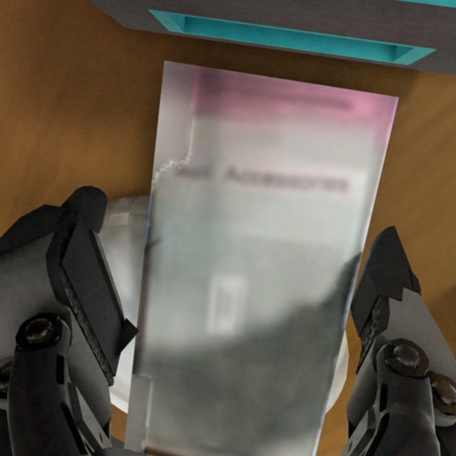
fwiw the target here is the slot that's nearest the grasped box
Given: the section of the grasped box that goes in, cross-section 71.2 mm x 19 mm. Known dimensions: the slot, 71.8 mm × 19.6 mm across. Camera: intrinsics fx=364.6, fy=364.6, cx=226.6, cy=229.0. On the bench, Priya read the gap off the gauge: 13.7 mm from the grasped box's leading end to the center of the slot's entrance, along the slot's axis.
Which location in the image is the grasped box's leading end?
(277, 85)

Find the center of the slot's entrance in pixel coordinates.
(286, 39)

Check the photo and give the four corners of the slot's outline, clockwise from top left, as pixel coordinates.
(167, 13), (414, 47), (392, 61), (183, 32)

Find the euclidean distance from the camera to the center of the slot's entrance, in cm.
13.1 cm

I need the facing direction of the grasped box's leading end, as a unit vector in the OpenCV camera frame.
[0.17, -0.97, -0.19]

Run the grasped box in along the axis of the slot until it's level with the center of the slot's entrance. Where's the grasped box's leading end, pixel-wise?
(286, 39)

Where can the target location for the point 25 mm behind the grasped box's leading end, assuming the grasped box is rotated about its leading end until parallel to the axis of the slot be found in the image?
(263, 162)

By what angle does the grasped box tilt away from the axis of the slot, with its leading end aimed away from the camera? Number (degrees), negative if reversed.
4

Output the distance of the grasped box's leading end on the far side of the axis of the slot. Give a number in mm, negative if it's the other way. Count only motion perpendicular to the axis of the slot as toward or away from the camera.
0.3

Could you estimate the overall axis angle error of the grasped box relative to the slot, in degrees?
4°
